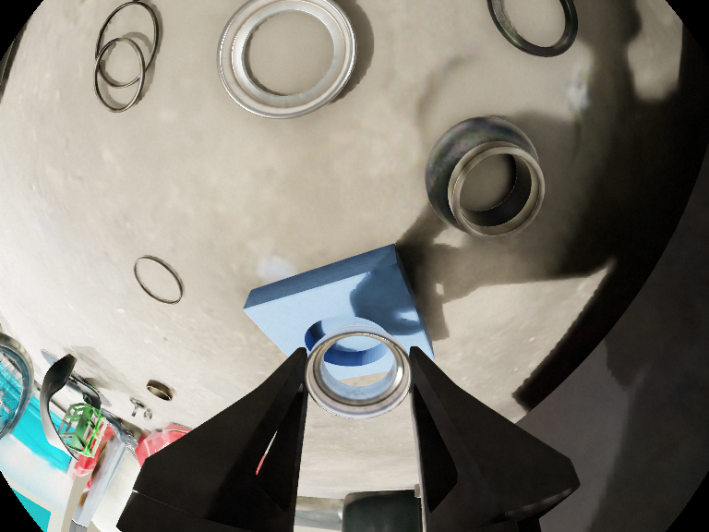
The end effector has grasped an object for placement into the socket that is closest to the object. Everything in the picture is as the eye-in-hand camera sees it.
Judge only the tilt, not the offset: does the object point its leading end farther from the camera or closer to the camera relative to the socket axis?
Farther
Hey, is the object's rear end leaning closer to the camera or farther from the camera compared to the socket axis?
Closer
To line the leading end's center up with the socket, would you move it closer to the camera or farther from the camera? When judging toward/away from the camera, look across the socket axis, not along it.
Farther
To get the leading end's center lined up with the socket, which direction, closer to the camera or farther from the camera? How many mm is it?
16.8 mm farther
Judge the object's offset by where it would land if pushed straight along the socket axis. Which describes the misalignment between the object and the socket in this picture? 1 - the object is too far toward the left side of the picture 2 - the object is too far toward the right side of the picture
2
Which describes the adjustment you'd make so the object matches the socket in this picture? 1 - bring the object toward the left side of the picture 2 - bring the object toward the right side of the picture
1
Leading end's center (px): x=358, y=357
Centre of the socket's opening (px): x=347, y=344
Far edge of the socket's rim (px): x=346, y=366
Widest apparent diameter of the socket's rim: 86 px
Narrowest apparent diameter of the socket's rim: 50 px
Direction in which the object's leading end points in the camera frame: [0.02, -0.20, 0.98]
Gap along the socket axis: 18.9 mm
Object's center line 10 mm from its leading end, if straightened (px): x=358, y=377
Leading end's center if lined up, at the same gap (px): x=345, y=375
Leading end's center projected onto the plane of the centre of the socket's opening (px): x=359, y=324
